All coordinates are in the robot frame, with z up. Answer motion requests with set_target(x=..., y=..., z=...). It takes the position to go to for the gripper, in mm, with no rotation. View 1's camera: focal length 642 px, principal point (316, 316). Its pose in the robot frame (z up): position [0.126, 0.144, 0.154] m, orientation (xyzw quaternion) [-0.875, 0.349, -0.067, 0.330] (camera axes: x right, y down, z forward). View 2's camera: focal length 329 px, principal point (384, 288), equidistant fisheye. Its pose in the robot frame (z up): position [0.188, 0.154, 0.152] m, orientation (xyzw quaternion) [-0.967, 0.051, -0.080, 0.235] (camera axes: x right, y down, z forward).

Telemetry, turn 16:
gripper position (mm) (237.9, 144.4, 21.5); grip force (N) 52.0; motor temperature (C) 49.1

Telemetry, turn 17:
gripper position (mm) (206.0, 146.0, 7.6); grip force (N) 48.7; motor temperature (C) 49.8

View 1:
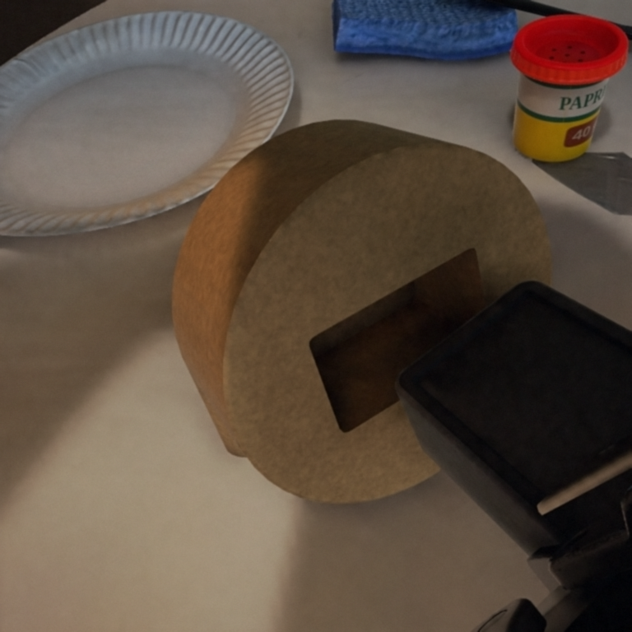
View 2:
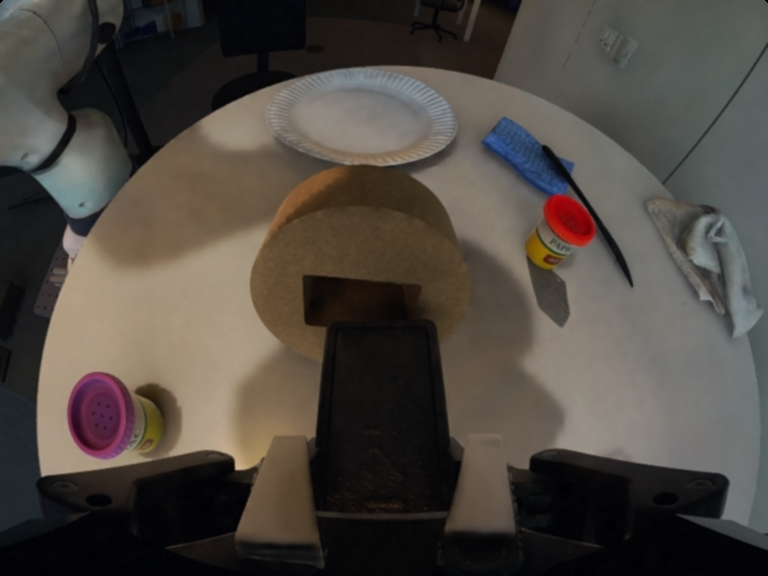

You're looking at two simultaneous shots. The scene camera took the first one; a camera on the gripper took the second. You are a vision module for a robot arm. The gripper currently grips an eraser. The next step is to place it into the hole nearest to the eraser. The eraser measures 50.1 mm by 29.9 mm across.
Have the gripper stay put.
set_target(x=206.0, y=146.0, z=7.6)
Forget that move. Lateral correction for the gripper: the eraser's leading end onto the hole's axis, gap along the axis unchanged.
set_target(x=194.8, y=150.7, z=15.6)
